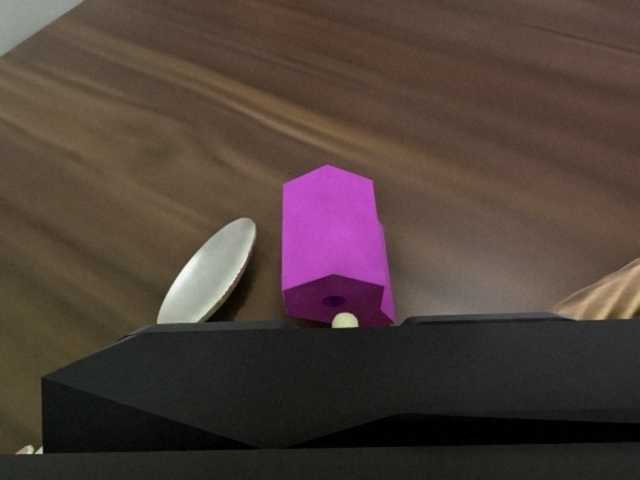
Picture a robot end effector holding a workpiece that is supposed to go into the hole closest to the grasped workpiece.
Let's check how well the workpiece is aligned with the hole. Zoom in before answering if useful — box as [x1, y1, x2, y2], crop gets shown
[280, 250, 380, 350]
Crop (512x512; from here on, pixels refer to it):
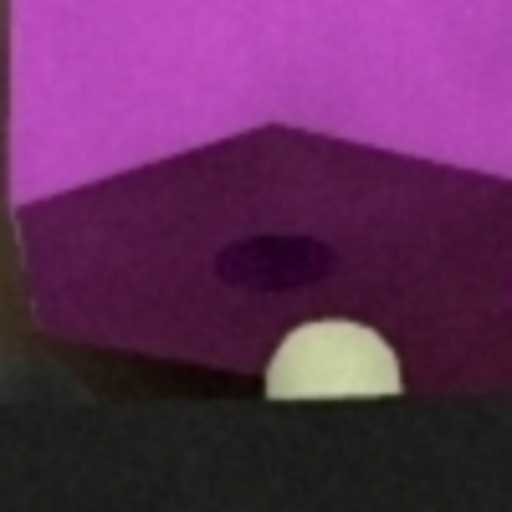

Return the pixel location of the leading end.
x=332, y=339

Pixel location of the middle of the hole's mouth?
x=275, y=263

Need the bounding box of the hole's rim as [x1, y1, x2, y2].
[211, 234, 339, 291]

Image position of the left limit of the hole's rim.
x=210, y=267

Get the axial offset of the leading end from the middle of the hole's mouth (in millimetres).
9.2

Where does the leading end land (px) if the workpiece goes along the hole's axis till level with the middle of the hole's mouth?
x=322, y=194

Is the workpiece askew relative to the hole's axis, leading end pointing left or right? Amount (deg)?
1.4 degrees right

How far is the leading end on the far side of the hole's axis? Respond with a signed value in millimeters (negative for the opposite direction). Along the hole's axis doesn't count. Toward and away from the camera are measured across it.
-8.7

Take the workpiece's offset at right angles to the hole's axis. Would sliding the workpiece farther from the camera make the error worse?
No

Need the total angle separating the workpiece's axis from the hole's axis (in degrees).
7.1
